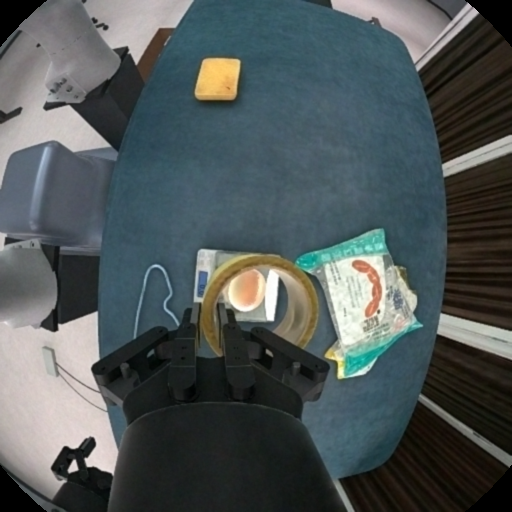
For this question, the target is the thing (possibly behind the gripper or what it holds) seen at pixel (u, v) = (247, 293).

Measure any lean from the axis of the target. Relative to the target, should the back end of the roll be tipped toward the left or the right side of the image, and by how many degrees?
Toward the left side, 6.8 degrees
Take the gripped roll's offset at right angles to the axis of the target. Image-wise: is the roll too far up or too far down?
Too far down
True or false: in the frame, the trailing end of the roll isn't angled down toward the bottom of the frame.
False
